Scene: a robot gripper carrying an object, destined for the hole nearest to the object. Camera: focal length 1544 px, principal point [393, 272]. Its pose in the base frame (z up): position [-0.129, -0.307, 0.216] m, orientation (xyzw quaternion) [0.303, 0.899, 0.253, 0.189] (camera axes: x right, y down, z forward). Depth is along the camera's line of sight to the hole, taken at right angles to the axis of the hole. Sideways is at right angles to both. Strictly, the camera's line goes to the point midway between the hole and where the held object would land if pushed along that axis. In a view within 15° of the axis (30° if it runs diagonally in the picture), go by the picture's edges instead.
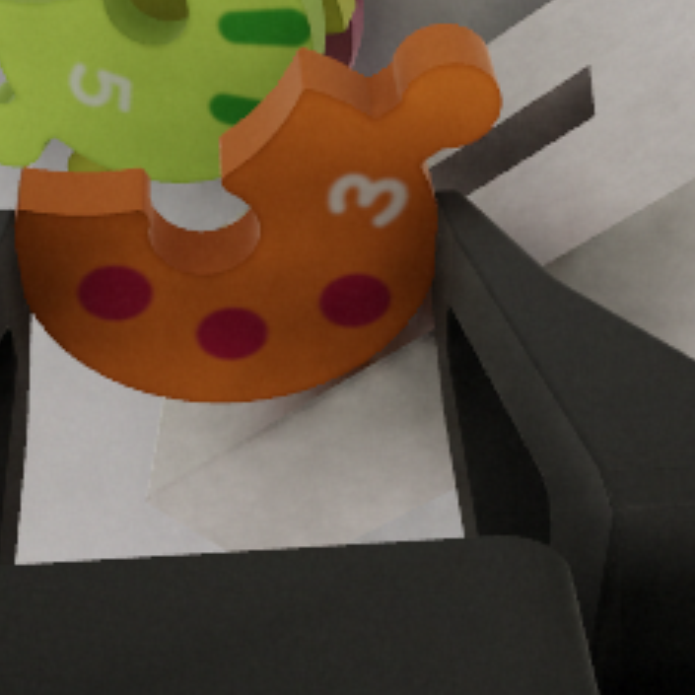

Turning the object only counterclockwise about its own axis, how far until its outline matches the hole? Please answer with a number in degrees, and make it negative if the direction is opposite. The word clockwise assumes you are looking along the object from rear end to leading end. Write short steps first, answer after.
Across its leading end, its midline runs from [296, 378] to [403, 316]
Matched to the hole, that would run from [296, 371] to [404, 323]
So it's rolled about 9° counterclockwise
Answer: -9
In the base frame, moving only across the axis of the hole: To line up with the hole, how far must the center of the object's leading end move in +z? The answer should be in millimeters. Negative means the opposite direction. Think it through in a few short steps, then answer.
Move down in the image ≈ -23.6 mm, along [0.82, 0.14, 0.56]
Move away from the camera ≈ 9.8 mm, along [0.57, -0.19, -0.80]
z: -23.6 × 0.56 + 9.8 × -0.8 = -21.1 mm
Answer: -21.1
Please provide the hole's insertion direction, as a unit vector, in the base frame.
[0.00, 0.97, -0.24]
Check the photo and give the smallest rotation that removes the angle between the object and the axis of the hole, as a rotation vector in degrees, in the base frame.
[1, 2, 8]
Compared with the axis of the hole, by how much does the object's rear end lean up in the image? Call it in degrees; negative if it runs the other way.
6
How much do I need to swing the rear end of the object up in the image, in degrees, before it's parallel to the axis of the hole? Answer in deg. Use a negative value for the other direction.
-6
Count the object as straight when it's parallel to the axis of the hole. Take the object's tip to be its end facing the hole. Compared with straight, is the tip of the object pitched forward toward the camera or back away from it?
The tip is pitched back away from the camera.
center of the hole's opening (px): [439, 187]
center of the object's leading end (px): [349, 347]
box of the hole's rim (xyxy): [300, 64, 595, 300]
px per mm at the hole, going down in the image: 7.5
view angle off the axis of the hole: 59°
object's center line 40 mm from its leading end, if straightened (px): [109, 168]
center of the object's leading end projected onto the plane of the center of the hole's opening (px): [356, 353]
